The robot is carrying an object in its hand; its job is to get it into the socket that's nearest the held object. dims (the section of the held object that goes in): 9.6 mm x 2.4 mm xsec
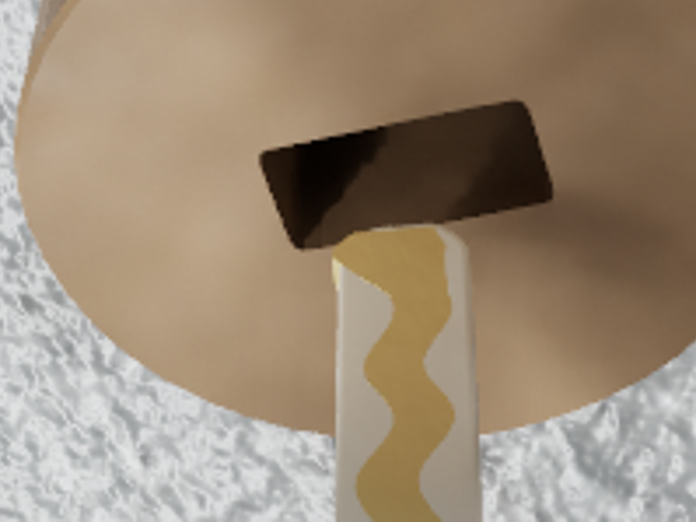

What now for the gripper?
Turn the object 10° anticlockwise, as seen from its back end. Then guide it straight in.
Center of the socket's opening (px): x=407, y=176
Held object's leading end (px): x=400, y=238
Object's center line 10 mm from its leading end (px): x=402, y=390
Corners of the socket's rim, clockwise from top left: x=254, y=151, x=525, y=96, x=557, y=201, x=294, y=253
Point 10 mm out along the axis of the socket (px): x=407, y=319
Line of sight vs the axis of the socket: 45°
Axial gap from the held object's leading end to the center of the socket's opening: 0.0045 m
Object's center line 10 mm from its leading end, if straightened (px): x=399, y=390
